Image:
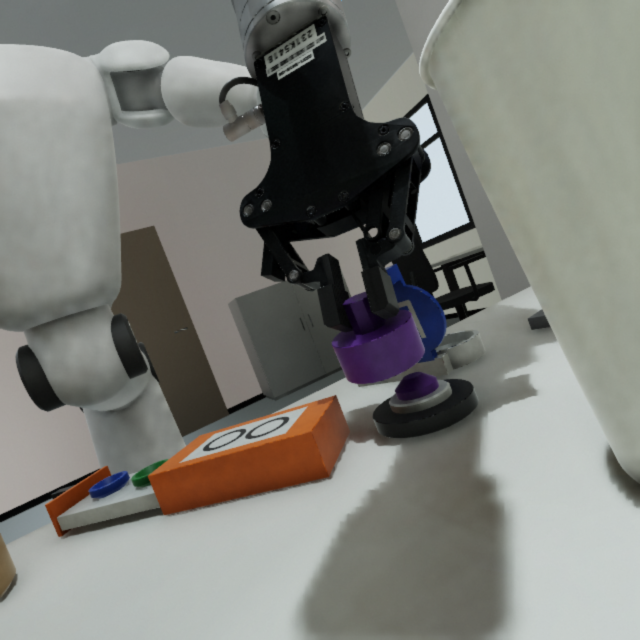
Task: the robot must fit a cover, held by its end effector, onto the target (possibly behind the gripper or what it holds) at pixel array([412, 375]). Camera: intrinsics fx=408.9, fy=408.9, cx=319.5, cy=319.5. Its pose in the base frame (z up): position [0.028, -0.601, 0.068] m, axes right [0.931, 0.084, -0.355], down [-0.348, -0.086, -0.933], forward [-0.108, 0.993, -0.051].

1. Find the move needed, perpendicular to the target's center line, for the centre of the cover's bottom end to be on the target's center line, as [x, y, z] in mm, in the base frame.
[9.8, 2.6, 0.0]
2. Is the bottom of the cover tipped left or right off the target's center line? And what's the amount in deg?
1 deg right
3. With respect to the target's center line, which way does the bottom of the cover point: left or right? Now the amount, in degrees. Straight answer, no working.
1 deg right
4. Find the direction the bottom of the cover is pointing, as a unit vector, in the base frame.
[0.03, 0.16, -0.99]
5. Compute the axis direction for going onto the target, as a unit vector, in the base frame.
[0.00, 0.00, -1.00]
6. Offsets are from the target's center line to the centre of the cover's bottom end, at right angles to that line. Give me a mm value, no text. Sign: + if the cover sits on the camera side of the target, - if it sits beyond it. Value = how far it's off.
2.9
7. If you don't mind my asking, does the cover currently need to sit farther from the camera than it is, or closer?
farther
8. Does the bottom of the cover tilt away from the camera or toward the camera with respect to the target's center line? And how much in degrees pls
9 deg away
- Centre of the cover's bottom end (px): [384, 362]
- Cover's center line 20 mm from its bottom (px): [368, 323]
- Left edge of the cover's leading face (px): [346, 377]
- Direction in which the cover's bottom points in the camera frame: [0.39, 0.90, 0.21]
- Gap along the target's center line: 10.5 mm
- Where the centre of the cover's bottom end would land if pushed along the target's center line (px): [392, 383]
